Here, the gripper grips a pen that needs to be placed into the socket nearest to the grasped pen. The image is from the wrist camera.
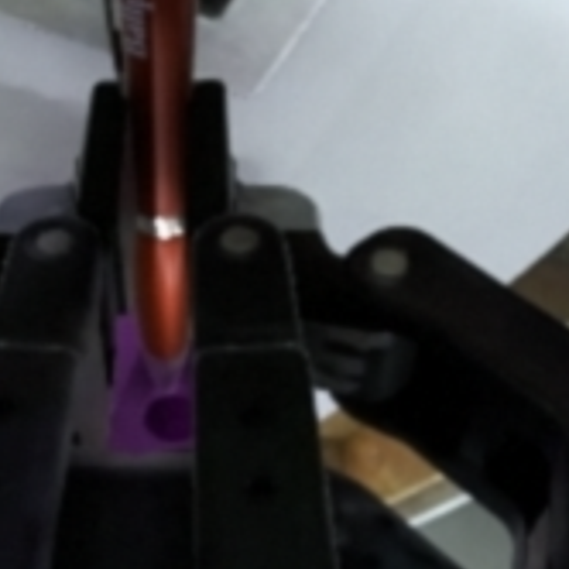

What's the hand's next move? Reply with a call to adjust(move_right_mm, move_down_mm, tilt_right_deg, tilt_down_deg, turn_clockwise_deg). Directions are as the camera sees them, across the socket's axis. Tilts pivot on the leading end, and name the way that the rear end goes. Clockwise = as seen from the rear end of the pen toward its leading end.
adjust(1.8, 6.3, 1, 28, 0)
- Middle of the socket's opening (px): (173, 412)
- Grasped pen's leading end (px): (165, 384)
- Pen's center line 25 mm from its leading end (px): (165, 313)
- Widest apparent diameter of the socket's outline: 64 px
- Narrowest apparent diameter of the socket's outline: 59 px
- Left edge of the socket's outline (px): (141, 412)
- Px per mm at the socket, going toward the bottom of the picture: 4.2
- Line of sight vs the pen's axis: 36 deg
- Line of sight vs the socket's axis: 6 deg
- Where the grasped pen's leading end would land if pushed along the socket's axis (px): (165, 385)
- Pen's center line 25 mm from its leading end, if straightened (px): (167, 366)
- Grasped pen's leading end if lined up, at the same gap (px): (174, 410)
